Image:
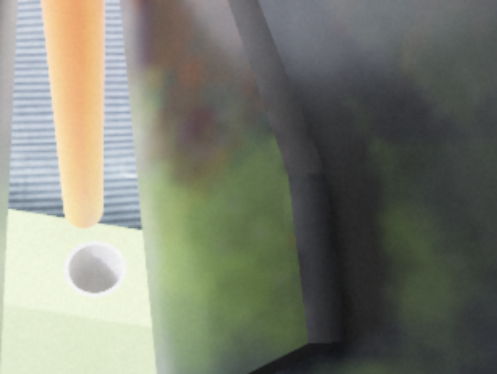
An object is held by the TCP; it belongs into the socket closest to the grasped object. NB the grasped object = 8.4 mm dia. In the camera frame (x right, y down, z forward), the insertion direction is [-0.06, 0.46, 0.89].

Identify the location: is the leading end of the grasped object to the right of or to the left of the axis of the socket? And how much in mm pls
1.6 mm left
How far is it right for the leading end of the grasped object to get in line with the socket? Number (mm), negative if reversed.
+1.6
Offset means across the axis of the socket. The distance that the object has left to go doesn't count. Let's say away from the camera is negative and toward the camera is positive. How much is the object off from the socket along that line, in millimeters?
-2.7 mm
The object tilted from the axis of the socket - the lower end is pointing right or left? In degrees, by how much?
1° left
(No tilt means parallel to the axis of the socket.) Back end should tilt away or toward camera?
away
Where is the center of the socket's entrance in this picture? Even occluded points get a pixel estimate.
(95, 268)
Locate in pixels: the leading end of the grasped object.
(83, 210)
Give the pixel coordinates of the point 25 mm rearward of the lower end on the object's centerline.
(81, 175)
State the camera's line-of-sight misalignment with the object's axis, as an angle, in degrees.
16
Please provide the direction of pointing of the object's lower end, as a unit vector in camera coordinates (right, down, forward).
[-0.10, 0.26, 0.96]
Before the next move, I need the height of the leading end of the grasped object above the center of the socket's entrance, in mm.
24.0
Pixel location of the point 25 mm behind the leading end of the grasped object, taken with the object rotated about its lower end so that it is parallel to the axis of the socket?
(78, 150)
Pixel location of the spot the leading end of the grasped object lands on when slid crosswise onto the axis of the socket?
(91, 220)
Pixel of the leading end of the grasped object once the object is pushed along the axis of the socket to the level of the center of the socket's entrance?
(87, 259)
